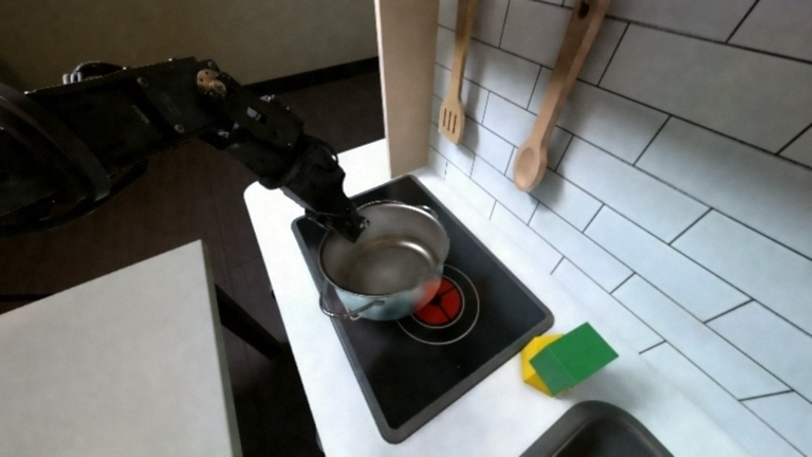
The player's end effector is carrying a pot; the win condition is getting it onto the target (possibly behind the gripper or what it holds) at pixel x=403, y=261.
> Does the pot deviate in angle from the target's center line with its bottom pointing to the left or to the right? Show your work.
Bottom at [389, 276]
50 mm back along its center line: [383, 243]
If it were straight, that would be at [386, 248]
The difference has a component of 2.7 px to the left
At about 1.08 px/mm, that's 2.7 / 1.08 = 2.5 mm
Its back end leans asin(2.5 / 50) = 3° that way, so its bottom points to the right
Final answer: right
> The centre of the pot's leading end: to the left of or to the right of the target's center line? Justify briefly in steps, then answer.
Bottom at [389, 276], target at [403, 261]
Gap along the axis ≈ 11.4 mm
Pushed straight on, it lands at [390, 282]
Its miss has a component of 14.7 px to the left
Scale that way ≈ 0.89 px/mm
Offset = 14.7 / 0.89 = 16.5 mm
Final answer: left
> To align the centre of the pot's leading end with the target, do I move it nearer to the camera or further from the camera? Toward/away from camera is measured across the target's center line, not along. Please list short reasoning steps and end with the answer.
Bottom at [389, 276], target at [403, 261]
Gap along the axis ≈ 11.4 mm
Pushed straight on, it lands at [390, 282]
Its miss has a component of 19.3 px nearer to the camera
Scale that way ≈ 0.77 px/mm
Offset = 19.3 / 0.77 = 25.1 mm
Final answer: further
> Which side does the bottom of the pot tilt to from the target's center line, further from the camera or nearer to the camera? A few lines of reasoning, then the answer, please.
Bottom at [389, 276]
50 mm back along its center line: [383, 243]
If it were straight, that would be at [386, 248]
The difference has a component of 5.8 px further from the camera
At about 0.86 px/mm, that's 5.8 / 0.86 = 6.7 mm
Its back end leans asin(6.7 / 50) = 8° that way, so its bottom points nearer to the camera
Final answer: nearer
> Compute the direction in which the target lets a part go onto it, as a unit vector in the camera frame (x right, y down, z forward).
[0.01, 0.65, 0.76]
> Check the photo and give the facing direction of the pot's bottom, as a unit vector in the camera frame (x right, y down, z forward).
[0.08, 0.74, 0.66]
